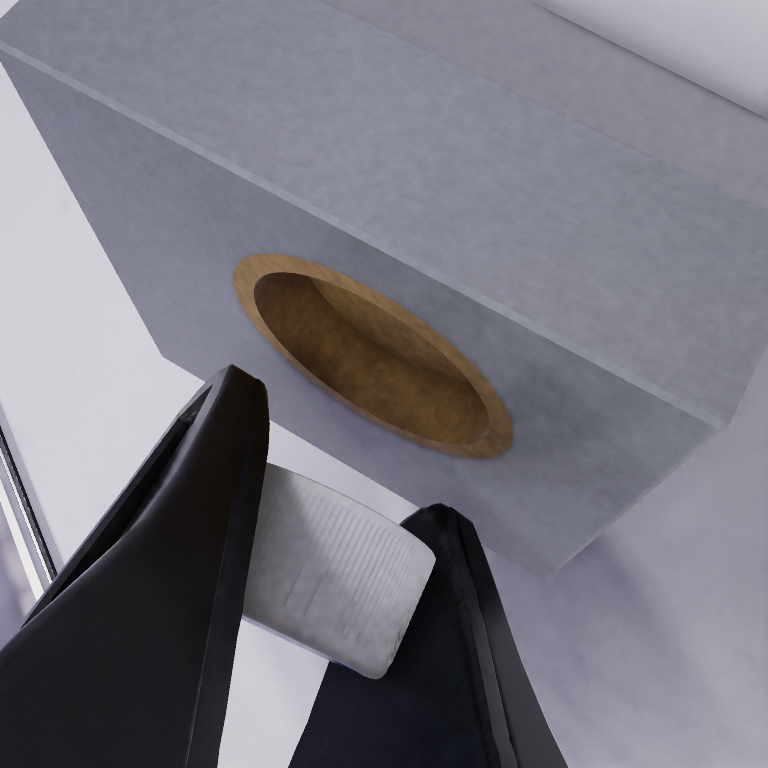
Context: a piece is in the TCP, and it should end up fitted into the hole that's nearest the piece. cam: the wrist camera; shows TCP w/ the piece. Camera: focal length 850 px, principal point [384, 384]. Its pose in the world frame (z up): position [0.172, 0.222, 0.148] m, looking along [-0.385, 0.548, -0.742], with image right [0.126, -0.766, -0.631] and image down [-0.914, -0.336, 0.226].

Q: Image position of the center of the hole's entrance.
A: [368, 364]
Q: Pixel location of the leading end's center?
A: [325, 509]
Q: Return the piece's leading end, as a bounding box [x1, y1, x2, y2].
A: [216, 452, 436, 562]
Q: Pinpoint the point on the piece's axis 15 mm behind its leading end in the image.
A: [271, 623]
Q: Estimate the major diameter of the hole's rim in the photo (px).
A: 275 px
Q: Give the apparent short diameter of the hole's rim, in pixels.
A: 95 px
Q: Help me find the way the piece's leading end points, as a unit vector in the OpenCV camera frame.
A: [0.41, -0.86, 0.32]
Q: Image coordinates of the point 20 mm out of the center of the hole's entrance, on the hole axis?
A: [277, 501]
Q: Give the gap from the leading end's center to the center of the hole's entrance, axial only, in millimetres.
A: 16.3 mm
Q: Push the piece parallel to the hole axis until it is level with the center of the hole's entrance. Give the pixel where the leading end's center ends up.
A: [391, 405]
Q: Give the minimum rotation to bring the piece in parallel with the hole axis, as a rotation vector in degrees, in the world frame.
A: [-4, 5, -3]
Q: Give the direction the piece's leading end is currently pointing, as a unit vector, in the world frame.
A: [0.71, 0.15, -0.69]
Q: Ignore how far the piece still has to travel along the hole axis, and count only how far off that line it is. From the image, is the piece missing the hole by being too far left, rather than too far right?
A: No
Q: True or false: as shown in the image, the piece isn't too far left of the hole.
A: True
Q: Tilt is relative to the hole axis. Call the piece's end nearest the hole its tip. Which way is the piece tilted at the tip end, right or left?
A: Left
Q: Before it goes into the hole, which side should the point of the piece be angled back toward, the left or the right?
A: It should be angled back toward the right.
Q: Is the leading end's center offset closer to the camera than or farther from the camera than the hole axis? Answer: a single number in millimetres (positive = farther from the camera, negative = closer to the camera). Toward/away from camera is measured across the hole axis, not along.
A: 8.3
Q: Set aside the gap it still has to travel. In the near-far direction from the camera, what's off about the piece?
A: It's too far from the camera.
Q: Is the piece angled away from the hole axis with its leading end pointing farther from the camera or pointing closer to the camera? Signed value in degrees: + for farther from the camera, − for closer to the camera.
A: -1
